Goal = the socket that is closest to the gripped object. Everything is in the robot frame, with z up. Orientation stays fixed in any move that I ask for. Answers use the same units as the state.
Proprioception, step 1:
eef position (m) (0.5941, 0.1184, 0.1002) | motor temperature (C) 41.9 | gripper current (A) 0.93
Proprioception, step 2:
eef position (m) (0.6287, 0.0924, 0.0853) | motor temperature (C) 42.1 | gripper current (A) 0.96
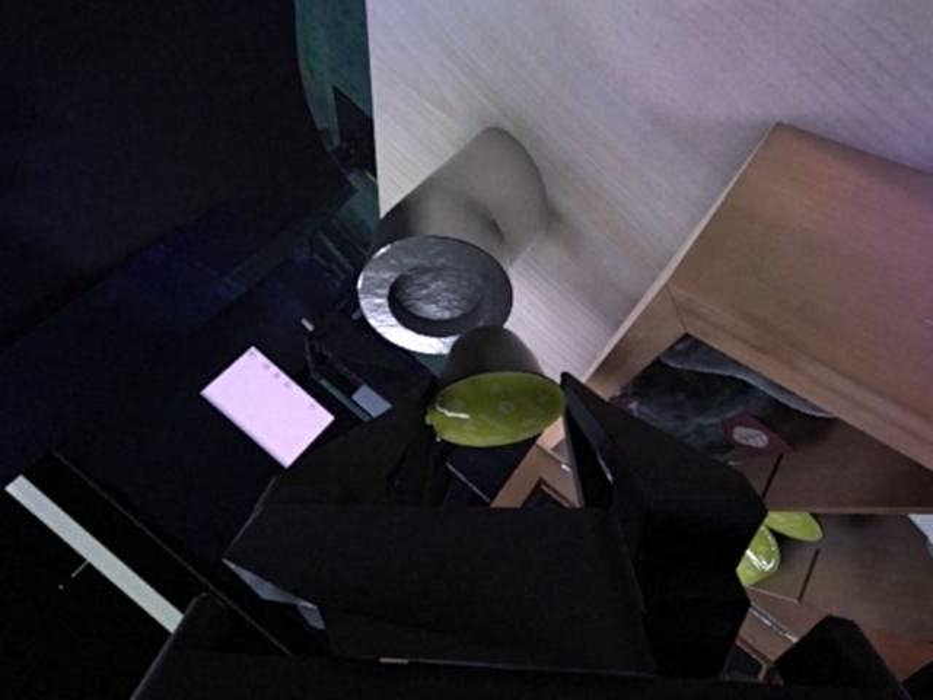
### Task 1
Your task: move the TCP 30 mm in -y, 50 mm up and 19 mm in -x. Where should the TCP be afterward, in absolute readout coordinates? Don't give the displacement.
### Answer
(0.6097, 0.0624, 0.1353)
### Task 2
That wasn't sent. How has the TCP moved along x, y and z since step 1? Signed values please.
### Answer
(0.0346, -0.0260, -0.0149)
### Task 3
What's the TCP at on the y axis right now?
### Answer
0.0924 m
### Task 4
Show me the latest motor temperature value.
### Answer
42.1 C
